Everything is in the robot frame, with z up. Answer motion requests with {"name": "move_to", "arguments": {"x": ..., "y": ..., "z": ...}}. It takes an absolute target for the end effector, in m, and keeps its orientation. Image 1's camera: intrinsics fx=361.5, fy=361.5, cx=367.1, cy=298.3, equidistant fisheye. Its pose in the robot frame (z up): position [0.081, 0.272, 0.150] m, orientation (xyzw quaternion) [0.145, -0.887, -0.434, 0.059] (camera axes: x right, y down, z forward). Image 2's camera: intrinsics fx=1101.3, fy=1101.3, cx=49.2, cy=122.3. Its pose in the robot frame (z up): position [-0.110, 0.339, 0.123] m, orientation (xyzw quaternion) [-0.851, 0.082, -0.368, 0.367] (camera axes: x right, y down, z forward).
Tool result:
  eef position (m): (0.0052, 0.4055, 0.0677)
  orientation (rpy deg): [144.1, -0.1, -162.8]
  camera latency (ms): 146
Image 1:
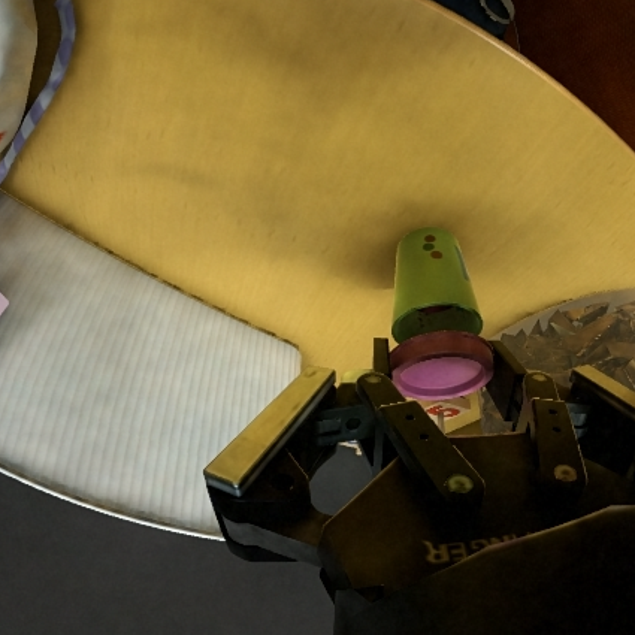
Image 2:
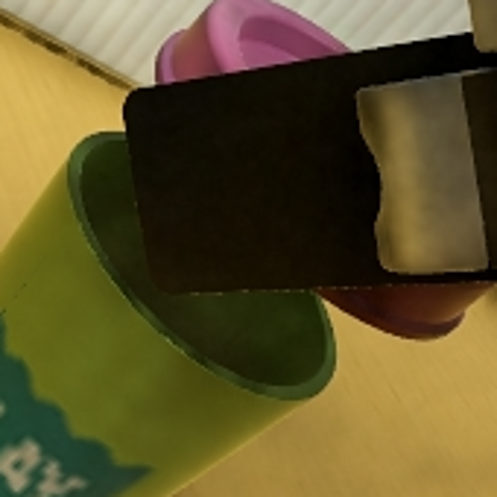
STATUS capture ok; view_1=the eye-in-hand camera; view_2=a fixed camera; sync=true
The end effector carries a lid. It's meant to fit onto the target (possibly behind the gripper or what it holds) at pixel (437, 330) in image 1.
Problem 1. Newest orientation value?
[144.1, -0.1, -162.8]
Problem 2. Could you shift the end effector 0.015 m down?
{"name": "move_to", "arguments": {"x": 0.0052, "y": 0.4055, "z": 0.0527}}
